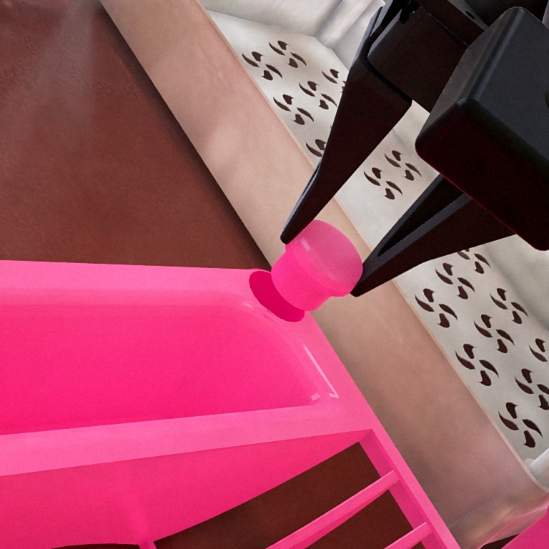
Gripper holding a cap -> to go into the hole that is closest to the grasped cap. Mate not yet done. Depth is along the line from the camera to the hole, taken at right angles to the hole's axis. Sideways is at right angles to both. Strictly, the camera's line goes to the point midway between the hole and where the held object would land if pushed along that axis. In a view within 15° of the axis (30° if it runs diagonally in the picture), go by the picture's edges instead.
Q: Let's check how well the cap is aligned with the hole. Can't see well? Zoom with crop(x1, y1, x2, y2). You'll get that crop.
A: crop(220, 200, 380, 360)
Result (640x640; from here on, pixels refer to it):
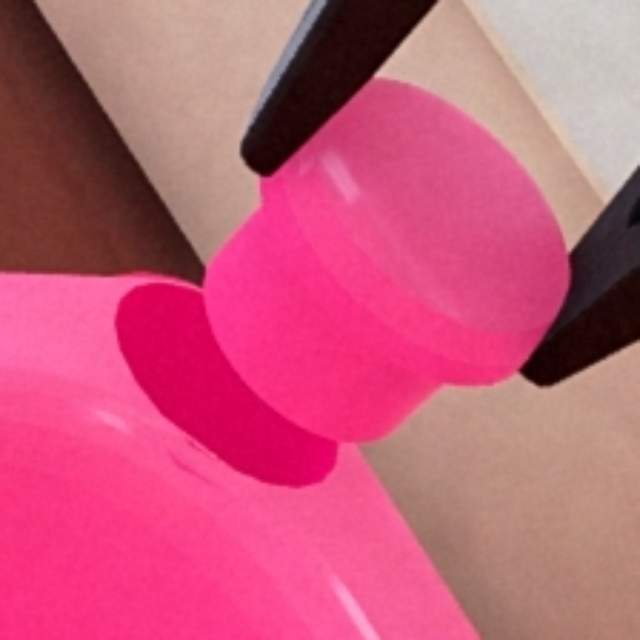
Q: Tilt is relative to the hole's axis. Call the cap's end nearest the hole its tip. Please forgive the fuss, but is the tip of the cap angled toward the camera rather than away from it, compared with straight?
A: No
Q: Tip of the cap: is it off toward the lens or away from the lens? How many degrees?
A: Away from the lens, 6.6°
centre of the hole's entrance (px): (226, 385)
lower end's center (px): (308, 339)
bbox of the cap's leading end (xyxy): [203, 237, 410, 443]
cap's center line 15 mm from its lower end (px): (408, 238)
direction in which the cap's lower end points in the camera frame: [-0.56, 0.58, 0.59]
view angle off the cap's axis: 54.1°
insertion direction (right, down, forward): [-0.57, 0.66, 0.49]
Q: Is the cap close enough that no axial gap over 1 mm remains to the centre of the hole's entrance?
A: no
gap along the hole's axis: 0.0087 m
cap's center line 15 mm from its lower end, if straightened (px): (409, 225)
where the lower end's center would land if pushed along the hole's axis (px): (251, 403)
